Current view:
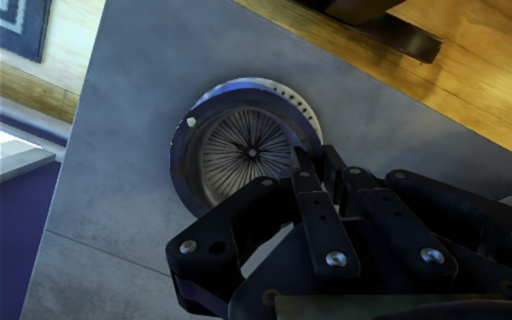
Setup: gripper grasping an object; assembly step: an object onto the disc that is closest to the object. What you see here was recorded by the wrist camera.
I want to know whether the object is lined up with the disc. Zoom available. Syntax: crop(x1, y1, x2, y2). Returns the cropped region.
crop(120, 0, 430, 310)
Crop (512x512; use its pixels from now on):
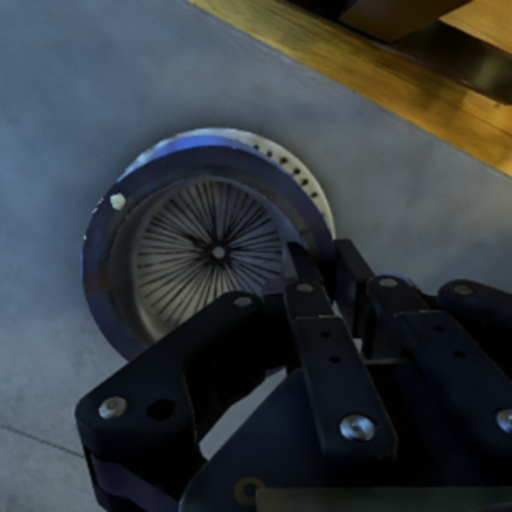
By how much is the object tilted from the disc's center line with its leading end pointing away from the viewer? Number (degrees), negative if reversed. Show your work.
If it were straight, the object would be seen about 17° from end-on
It's seen about 19° from end-on
Its rear end leans 19 - 17 = 2° away from the viewer, so its leading end points toward the viewer
=> -2
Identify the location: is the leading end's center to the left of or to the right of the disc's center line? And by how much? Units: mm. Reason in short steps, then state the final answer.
Leading end at (210, 256), disc at (217, 251)
Gap along the axis ≈ 8.4 mm
Pushed straight on, it lands at (211, 250)
Its miss has a component of 6.6 px to the left
Scale that way ≈ 2.27 px/mm
Offset = 6.6 / 2.27 = 2.9 mm
=> 2.9 mm left
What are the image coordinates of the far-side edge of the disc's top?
(207, 356)
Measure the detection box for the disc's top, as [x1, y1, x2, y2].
[99, 128, 335, 356]
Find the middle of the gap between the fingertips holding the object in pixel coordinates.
(316, 264)
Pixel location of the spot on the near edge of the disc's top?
(228, 128)
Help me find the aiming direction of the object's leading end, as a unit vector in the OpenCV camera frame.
[0.02, -0.34, 0.94]
